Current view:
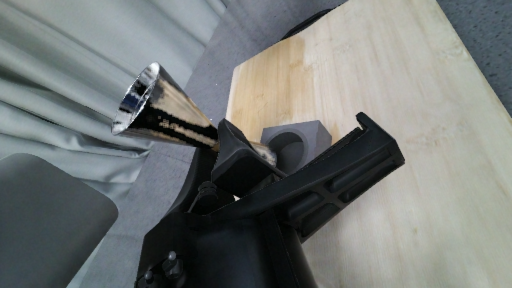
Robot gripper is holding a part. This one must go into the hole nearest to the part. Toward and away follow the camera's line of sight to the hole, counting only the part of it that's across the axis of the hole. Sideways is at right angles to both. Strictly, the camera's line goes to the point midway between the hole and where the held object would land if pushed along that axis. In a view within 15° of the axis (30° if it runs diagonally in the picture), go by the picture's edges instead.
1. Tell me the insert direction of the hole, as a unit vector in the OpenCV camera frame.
[0.60, 0.42, 0.68]
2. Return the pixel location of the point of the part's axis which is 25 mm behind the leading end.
(240, 154)
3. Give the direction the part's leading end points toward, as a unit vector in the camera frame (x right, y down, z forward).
[0.61, 0.39, 0.69]
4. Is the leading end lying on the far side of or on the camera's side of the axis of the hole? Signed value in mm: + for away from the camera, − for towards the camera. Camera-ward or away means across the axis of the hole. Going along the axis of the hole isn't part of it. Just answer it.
11.2
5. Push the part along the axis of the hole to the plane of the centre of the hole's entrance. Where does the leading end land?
(262, 166)
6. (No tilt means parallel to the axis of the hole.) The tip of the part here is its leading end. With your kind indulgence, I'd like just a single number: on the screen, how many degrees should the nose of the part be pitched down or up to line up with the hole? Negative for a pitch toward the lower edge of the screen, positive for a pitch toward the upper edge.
-2°
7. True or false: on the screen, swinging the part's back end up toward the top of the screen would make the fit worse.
False
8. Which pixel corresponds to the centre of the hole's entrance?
(282, 152)
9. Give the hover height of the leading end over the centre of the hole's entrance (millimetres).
6.8
